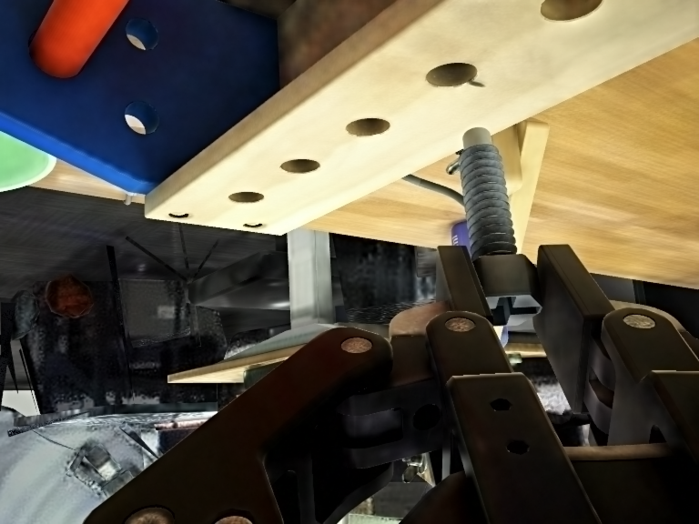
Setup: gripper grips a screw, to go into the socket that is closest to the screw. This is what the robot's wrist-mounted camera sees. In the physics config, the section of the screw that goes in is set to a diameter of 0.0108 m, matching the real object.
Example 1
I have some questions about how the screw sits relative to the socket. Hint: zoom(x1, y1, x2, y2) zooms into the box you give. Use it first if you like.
zoom(220, 0, 600, 380)
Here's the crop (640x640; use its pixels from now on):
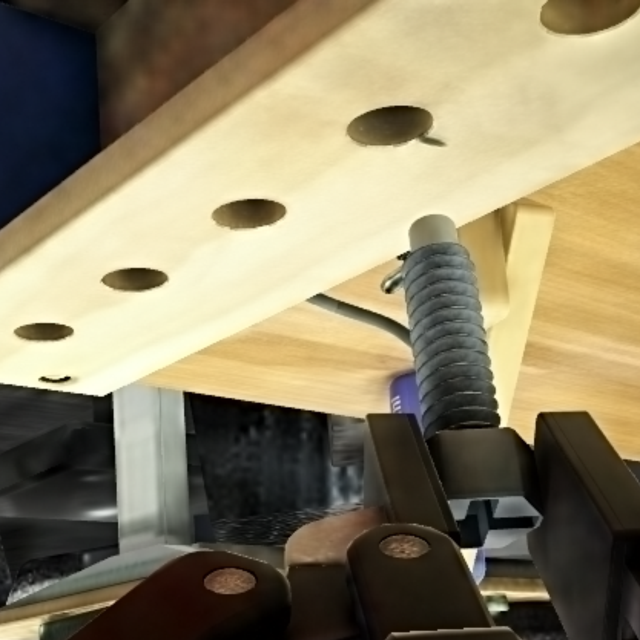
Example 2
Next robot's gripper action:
Tilt the screw's rear end 16° farther from the camera, pivoting on its leading end. Shift the screw 4.9 mm left and 8.4 mm farther from the camera. Then slide it straight in.
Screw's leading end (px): x=431, y=227
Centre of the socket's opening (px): x=390, y=127
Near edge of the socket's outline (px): x=387, y=107
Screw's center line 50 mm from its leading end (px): x=475, y=516
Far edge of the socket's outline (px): x=392, y=146
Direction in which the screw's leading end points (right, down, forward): [-0.03, -0.87, 0.49]
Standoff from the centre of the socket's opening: 22.1 mm
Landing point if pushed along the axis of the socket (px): x=417, y=98
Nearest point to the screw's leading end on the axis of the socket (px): x=402, y=251
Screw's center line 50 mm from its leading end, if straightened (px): x=465, y=544
